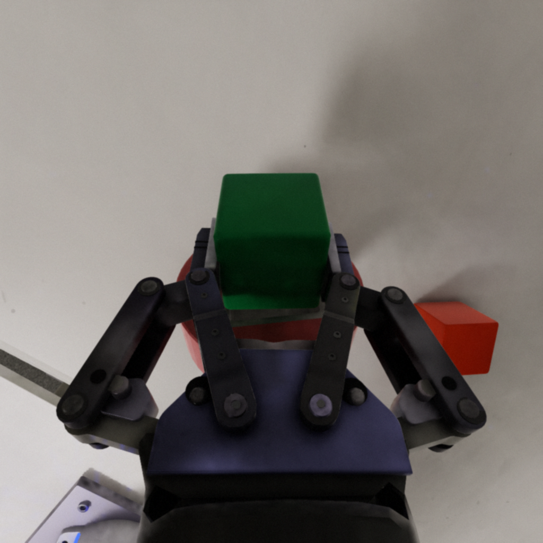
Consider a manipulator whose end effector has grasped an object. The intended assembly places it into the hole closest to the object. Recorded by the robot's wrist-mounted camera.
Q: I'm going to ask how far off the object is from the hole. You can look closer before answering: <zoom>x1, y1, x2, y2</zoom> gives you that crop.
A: <zoom>160, 160, 390, 390</zoom>
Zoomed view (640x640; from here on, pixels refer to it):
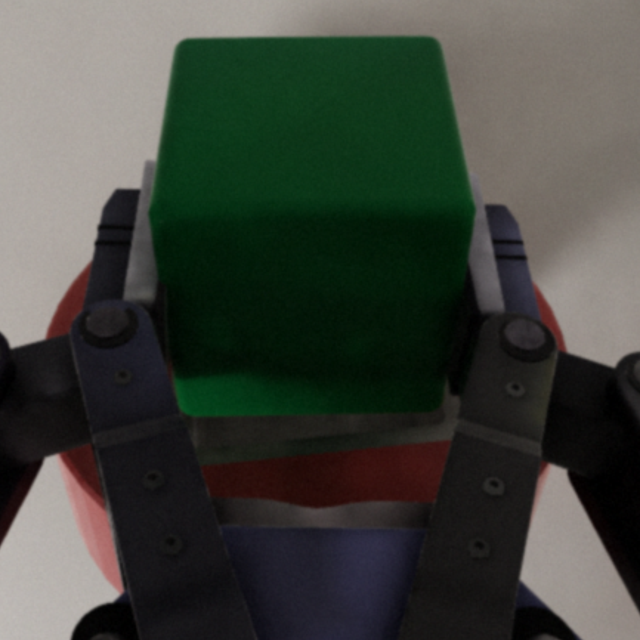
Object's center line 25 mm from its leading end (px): [309, 228]
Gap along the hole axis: 10.8 mm

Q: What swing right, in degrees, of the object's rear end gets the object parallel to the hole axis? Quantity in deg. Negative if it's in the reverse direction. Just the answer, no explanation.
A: 1
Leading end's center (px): [309, 320]
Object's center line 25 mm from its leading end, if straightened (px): [311, 227]
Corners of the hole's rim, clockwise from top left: [183, 269], [397, 252], [448, 424], [194, 449]
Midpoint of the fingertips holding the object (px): [309, 194]
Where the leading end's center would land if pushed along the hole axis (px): [308, 356]

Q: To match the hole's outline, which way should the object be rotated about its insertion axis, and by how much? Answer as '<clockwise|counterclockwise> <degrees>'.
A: counterclockwise 7

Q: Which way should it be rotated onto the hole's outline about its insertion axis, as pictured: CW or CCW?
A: CCW

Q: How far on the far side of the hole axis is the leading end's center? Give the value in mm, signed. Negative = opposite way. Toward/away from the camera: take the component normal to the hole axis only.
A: -4.4
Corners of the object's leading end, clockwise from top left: [197, 239], [417, 237], [443, 417], [179, 421]
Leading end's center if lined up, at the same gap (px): [307, 305]

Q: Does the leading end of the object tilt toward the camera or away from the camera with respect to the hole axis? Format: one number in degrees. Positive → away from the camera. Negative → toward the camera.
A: 1

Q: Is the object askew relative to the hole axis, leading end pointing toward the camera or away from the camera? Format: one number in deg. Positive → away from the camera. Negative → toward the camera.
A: 1
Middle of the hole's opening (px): [306, 340]
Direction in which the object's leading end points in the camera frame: [0.00, 0.69, 0.72]
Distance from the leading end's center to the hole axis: 4.5 mm
